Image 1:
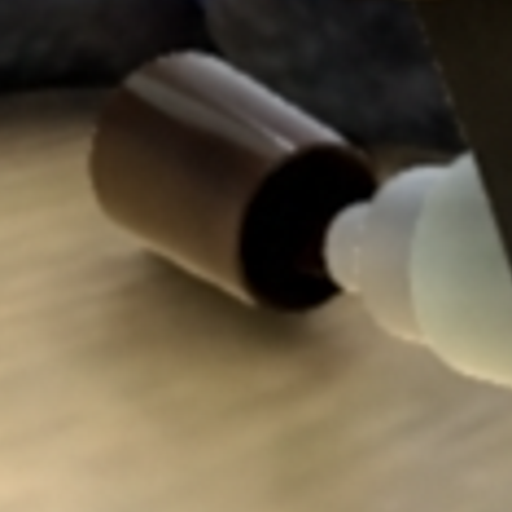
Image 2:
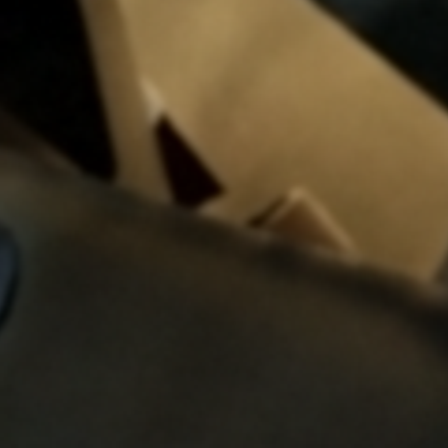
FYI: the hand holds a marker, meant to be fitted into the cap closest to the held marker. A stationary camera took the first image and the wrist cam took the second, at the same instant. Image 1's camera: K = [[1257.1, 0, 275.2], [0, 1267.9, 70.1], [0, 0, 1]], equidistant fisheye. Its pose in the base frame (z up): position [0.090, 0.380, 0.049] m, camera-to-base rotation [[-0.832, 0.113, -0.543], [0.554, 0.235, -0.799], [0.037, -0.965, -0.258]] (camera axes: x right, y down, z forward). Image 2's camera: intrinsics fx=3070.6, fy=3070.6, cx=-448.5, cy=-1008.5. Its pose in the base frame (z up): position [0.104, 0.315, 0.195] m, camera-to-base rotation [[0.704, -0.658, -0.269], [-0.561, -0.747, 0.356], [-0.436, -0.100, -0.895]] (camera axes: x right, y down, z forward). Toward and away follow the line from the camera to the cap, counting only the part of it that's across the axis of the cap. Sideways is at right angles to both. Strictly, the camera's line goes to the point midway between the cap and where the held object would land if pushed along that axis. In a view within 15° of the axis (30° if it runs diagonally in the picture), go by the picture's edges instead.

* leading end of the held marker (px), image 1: (303, 248)
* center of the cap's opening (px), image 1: (311, 230)
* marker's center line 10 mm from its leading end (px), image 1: (386, 257)
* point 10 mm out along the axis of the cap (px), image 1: (386, 274)
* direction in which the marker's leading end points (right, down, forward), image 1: [-0.60, 0.04, 0.80]
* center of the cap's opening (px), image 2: (198, 266)
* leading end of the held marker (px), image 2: (208, 217)
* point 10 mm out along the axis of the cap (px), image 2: (92, 117)
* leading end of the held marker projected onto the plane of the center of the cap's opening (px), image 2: (227, 244)
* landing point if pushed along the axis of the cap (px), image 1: (291, 240)

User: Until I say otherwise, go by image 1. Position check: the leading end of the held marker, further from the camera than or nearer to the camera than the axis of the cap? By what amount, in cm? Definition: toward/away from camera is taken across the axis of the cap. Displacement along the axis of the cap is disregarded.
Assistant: 0.1 cm nearer

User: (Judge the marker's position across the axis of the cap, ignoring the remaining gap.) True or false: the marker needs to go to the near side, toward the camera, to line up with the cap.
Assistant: False

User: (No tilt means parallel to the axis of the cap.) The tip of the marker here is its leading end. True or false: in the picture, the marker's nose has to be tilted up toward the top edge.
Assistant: True

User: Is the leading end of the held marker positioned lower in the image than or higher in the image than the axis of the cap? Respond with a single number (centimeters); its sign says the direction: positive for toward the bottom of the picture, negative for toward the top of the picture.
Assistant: 0.2

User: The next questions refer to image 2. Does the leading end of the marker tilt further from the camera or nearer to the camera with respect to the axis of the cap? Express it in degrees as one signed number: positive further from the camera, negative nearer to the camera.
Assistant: 13
